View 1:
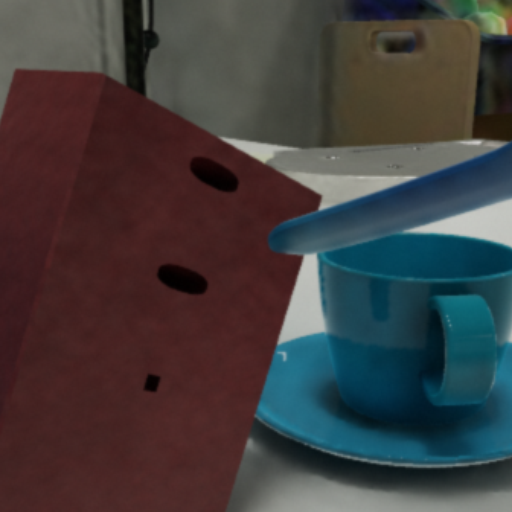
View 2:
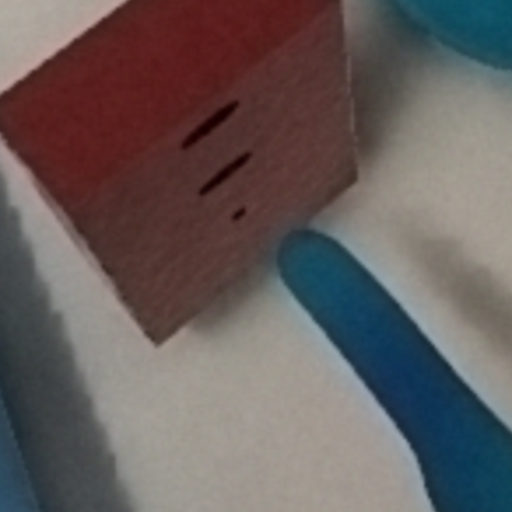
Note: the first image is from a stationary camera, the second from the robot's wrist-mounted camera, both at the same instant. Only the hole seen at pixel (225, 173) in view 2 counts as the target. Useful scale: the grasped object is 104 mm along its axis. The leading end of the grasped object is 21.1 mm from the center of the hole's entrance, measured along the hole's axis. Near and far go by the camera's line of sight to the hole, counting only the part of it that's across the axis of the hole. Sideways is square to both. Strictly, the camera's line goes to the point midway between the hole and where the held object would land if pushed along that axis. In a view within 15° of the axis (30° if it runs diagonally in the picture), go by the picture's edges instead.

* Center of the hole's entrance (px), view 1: (183, 279)
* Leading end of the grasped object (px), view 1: (275, 246)
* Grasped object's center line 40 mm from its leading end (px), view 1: (481, 182)
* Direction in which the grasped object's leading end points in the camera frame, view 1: [-0.72, 0.11, 0.68]
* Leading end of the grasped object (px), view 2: (289, 237)
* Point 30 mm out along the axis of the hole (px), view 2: (333, 288)
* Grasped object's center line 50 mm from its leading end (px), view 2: (470, 451)
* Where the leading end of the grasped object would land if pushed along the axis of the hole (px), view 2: (213, 156)
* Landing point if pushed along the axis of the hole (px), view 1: (193, 229)
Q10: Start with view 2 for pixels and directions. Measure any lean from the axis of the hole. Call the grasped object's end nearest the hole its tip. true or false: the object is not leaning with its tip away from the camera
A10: false
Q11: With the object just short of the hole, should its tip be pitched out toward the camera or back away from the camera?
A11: Out toward the camera
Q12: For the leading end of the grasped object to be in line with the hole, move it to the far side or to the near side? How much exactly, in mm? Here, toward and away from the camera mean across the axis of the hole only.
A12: Far side, 9.5 mm
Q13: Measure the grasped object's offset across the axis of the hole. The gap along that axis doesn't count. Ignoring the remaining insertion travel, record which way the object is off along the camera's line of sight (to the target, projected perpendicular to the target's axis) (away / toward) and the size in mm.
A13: Toward, 9.5 mm
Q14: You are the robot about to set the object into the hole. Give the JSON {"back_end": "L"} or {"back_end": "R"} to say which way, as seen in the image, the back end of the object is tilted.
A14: {"back_end": "L"}
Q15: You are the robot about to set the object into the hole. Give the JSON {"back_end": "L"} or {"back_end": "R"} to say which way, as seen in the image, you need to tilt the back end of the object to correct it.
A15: {"back_end": "R"}
